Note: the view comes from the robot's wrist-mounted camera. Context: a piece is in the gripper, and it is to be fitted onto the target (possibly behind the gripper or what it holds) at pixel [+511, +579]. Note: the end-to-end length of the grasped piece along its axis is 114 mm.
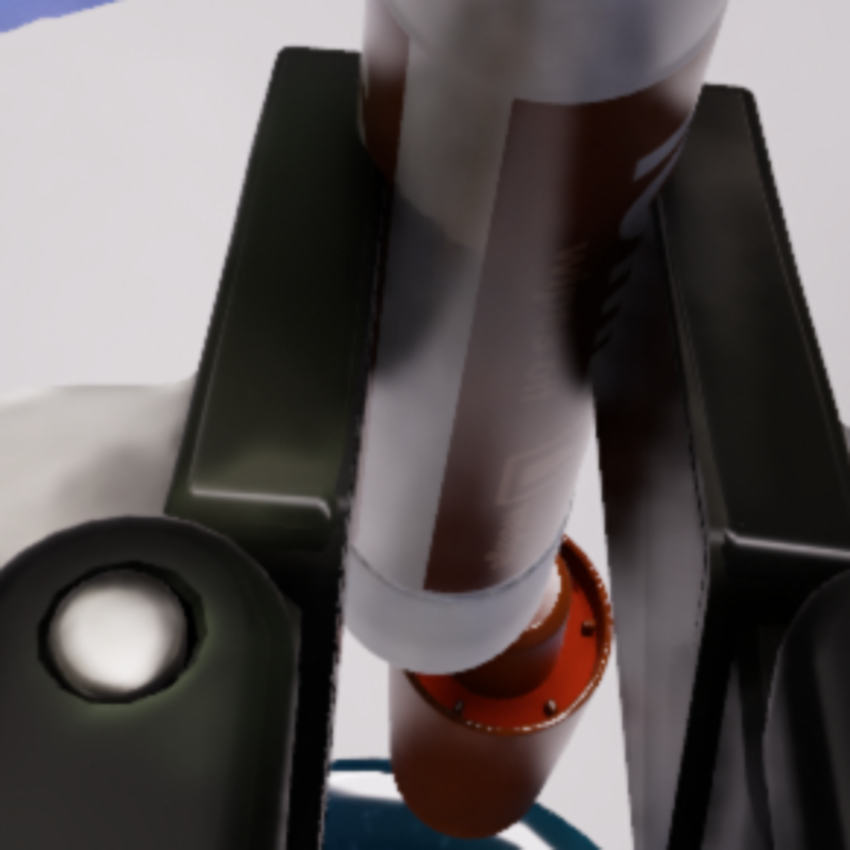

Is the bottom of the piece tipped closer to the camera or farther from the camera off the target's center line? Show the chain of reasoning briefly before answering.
Bottom at (437, 548)
50 mm back along its center line: (494, 248)
If it were straight, that would be at (529, 104)
The difference has a component of 135.4 px closer to the camera
At about 12.52 px/mm, that's 135.4 / 12.52 = 10.8 mm
Its upper end leans asin(10.8 / 50) = 12° that way, so its bottom points farther from the camera
=> farther

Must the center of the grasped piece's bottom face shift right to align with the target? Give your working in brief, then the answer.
Bottom at (437, 548), target at (511, 579)
Gap along the axis ≈ 7.4 mm
Pushed straight on, it lands at (426, 600)
Its miss has a component of 78.6 px left
Scale that way ≈ 12.27 px/mm
Offset = 78.6 / 12.27 = 6.4 mm
=> yes

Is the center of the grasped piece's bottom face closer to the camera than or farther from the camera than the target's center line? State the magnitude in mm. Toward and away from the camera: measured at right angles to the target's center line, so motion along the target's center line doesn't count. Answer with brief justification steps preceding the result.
Bottom at (437, 548), target at (511, 579)
Gap along the axis ≈ 7.4 mm
Pushed straight on, it lands at (426, 600)
Its miss has a component of 41.9 px closer to the camera
Scale that way ≈ 11.91 px/mm
Offset = 41.9 / 11.91 = 3.5 mm
=> closer, 3.5 mm

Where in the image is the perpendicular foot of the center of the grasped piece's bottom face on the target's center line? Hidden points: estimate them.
(524, 528)
